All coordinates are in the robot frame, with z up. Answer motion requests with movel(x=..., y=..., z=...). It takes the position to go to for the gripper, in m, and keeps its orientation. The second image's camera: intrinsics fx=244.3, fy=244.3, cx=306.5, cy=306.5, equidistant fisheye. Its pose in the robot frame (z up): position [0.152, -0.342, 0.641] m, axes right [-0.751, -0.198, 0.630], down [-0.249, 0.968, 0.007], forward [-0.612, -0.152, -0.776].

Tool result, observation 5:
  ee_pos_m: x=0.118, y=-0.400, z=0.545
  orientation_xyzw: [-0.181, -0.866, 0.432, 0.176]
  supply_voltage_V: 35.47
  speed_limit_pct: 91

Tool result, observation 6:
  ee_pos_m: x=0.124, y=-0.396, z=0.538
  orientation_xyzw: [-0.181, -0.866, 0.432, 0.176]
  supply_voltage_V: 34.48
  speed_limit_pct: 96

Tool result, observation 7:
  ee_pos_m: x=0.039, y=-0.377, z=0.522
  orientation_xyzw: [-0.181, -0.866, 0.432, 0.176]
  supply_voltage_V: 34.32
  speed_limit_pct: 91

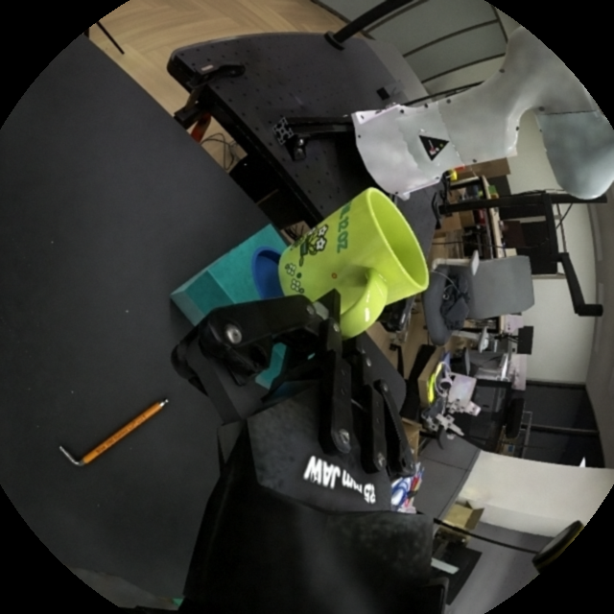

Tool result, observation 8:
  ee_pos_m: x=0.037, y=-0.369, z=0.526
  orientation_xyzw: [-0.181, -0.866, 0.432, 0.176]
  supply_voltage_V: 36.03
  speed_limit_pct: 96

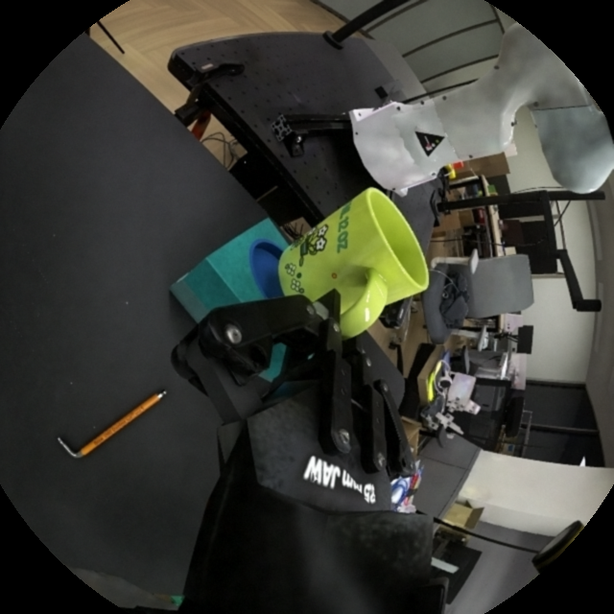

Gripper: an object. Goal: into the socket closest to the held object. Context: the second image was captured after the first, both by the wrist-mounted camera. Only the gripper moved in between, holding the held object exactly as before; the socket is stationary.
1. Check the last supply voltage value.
36.03 V
